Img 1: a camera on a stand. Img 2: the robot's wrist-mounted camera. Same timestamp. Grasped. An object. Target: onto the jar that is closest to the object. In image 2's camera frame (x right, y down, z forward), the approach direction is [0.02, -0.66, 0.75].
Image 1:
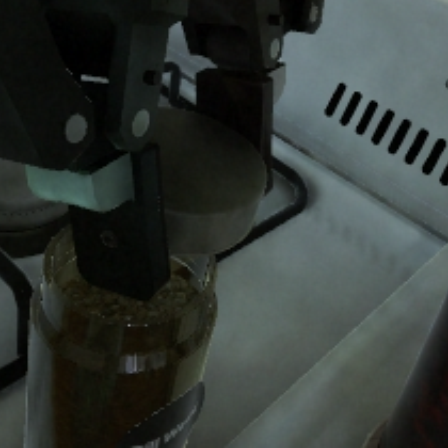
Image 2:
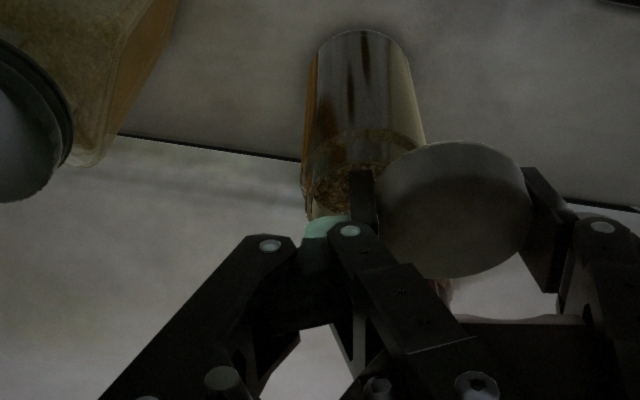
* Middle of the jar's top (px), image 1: (133, 260)
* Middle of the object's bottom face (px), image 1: (171, 196)
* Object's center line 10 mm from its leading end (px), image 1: (179, 166)
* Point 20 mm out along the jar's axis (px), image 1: (143, 191)
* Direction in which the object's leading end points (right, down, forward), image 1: [-0.31, 0.80, 0.51]
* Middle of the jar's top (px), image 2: (367, 208)
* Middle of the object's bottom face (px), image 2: (445, 198)
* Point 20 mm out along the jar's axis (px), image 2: (370, 256)
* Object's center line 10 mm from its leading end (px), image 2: (450, 224)
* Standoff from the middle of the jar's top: 3 mm
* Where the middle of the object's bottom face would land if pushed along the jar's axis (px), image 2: (443, 192)
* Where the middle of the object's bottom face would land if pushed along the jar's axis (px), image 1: (170, 205)
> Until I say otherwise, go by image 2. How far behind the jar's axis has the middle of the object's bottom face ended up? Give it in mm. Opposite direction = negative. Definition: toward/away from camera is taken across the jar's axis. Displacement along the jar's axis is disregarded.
-2
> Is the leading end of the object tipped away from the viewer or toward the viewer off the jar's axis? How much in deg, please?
Toward, 4°
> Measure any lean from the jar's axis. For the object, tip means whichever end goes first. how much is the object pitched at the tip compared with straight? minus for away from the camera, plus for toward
+4°
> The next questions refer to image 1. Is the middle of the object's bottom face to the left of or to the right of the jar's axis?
Right
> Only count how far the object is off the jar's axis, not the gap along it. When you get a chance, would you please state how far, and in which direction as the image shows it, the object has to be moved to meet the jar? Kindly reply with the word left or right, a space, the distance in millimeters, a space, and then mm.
left 7 mm
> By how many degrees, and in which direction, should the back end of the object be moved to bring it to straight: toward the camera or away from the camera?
2°, away from the camera
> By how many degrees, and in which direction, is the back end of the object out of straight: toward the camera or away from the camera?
2°, toward the camera
